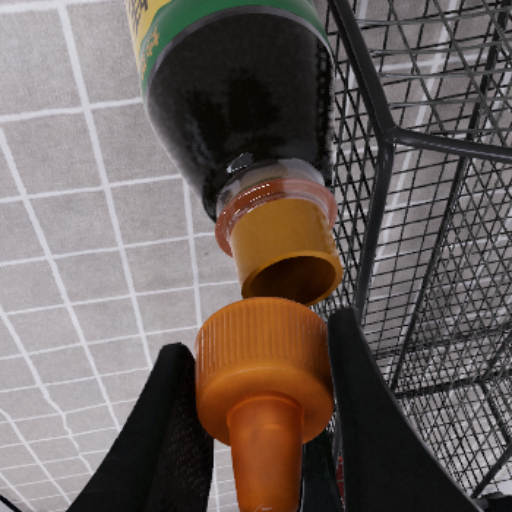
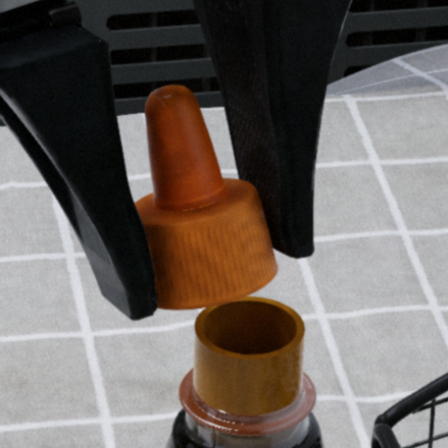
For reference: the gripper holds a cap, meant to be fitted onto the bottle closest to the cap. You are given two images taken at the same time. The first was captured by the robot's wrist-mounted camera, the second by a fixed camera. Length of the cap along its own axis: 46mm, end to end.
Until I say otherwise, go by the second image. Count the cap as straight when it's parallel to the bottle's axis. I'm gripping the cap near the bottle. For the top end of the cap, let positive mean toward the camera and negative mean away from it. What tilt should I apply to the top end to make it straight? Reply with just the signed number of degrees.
13.4
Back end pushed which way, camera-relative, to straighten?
Toward the camera.
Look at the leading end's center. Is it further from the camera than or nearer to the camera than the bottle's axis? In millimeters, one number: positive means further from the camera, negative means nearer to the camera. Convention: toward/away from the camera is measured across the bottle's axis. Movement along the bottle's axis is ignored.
-4.2
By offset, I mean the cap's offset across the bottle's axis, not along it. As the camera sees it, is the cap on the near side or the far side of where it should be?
the near side
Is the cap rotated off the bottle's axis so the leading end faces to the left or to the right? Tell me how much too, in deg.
right, 12.4 degrees
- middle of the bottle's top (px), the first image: x=292, y=284
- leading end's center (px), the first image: x=263, y=347
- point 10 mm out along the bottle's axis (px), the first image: x=301, y=318
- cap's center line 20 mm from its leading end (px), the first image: x=265, y=413
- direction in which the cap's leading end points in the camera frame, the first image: [0.00, -0.73, 0.69]
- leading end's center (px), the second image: x=208, y=282
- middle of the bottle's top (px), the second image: x=249, y=327
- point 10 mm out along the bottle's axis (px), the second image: x=251, y=290
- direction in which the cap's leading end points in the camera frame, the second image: [0.17, 0.92, 0.34]
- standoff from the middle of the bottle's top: 14.6 mm
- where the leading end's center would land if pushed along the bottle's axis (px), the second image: x=207, y=336
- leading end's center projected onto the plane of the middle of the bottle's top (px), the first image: x=251, y=296
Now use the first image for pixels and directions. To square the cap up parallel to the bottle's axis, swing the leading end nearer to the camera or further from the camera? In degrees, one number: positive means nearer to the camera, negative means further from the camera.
16.9
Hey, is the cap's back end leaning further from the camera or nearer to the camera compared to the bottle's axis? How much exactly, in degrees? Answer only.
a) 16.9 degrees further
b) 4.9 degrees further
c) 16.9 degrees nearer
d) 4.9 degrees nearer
c
